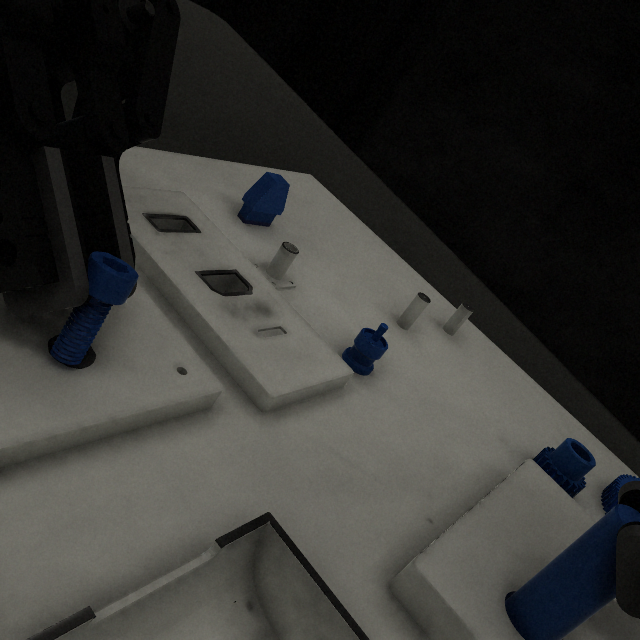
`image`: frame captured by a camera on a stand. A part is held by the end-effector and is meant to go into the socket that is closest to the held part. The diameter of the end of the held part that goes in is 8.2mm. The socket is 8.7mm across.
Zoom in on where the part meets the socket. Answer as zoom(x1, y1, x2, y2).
zoom(0, 240, 160, 400)
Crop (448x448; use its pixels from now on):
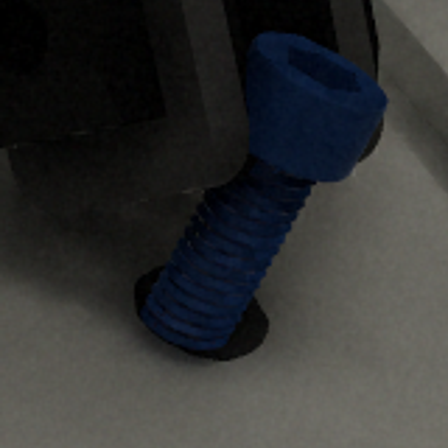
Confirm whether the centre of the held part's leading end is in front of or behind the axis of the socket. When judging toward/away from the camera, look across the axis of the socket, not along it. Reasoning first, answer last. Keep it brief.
Leading end at [183, 326], socket at [201, 310]
Gap along the axis ≈ 1.2 mm
Pushed straight in, it lands at [179, 335]
Its miss has a component of 31.4 px toward the viewer
Scale that way ≈ 6.89 px/mm
Offset = 31.4 / 6.89 = 4.6 mm
=> in front
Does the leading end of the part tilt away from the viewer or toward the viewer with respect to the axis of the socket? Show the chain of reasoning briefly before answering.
If it were straight, the part would be seen about 50° from end-on
It's seen about 63° from end-on
Its tail end leans 63 - 50 = 13° away from the viewer, so its leading end points toward the viewer
=> toward
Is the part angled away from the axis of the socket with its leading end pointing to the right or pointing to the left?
left
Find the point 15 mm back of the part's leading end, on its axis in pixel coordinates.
[257, 193]
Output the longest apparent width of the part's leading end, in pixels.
93 px
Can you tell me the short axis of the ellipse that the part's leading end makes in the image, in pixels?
41 px
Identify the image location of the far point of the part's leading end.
[191, 308]
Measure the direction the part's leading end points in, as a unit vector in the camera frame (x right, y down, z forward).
[-0.54, 0.81, 0.23]
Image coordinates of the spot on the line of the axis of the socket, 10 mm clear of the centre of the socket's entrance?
[239, 233]
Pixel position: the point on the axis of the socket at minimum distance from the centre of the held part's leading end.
[206, 301]
